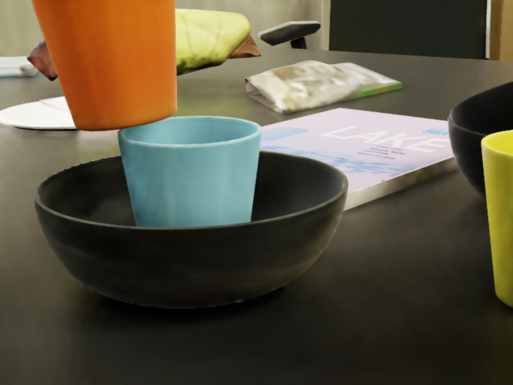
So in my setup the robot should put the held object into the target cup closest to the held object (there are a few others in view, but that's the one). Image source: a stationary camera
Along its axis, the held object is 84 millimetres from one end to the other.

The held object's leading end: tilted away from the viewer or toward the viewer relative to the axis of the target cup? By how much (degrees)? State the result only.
1° toward
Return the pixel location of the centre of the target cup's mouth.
[189, 129]
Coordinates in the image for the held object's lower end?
[126, 120]
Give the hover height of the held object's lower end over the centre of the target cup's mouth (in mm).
5.9
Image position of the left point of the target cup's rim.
[121, 132]
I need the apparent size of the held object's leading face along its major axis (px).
103
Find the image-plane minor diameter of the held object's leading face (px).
16
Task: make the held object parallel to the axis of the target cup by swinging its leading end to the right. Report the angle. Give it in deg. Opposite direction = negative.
-7
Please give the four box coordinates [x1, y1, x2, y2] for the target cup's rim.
[121, 116, 257, 144]
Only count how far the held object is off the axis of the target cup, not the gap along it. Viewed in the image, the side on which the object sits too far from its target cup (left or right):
Left
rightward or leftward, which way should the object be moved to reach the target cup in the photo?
rightward
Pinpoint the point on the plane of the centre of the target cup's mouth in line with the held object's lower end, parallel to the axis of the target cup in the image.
[127, 131]
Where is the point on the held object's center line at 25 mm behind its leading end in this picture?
[118, 74]
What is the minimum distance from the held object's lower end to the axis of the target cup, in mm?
33.5
